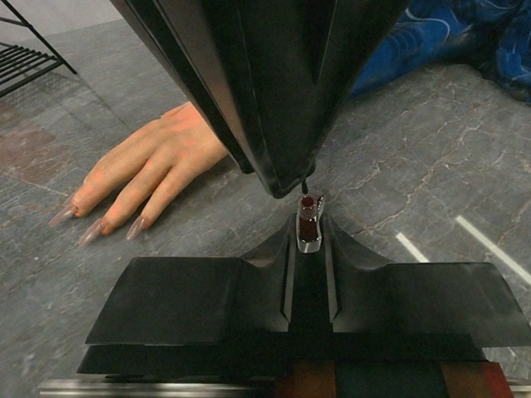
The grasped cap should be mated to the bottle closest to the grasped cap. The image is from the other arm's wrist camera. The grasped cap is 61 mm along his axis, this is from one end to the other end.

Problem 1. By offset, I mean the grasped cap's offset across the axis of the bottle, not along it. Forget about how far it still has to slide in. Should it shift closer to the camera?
Yes

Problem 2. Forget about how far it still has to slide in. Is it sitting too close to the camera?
No

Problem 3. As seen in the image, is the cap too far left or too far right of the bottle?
Too far left

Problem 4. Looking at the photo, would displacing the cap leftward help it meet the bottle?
No

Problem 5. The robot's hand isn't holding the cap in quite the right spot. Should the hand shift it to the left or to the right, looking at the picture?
It should shift it to the right.
